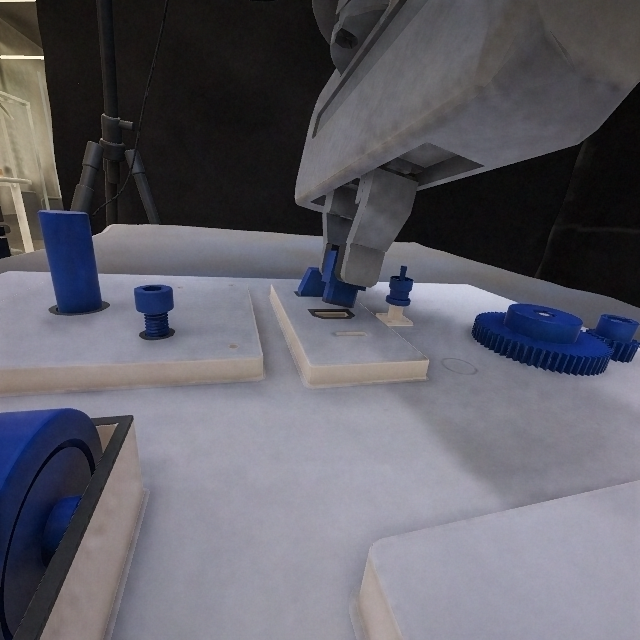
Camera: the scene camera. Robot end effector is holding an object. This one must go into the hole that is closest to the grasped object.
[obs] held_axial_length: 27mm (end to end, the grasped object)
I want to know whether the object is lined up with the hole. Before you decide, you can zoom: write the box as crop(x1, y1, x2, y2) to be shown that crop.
crop(280, 240, 380, 340)
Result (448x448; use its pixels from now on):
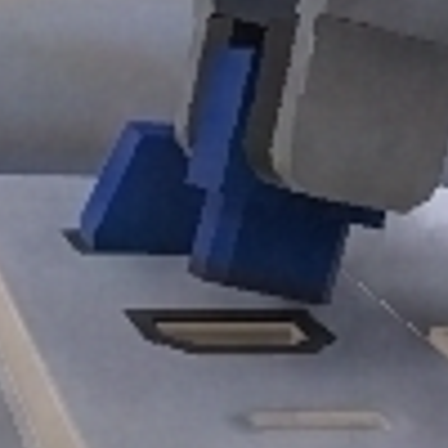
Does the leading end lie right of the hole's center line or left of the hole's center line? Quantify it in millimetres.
2.4 mm right
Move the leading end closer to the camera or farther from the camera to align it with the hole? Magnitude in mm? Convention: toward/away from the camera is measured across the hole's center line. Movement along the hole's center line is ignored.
2.6 mm closer
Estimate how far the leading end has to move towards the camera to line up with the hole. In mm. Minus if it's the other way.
2.6
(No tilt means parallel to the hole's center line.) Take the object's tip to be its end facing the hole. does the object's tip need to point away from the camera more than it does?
yes
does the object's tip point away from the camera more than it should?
no
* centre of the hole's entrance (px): (235, 330)
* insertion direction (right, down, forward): [-0.09, 0.93, 0.35]
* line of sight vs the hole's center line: 71 deg
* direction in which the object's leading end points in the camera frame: [-0.23, 0.96, 0.17]
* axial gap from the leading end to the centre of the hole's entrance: 4.4 mm
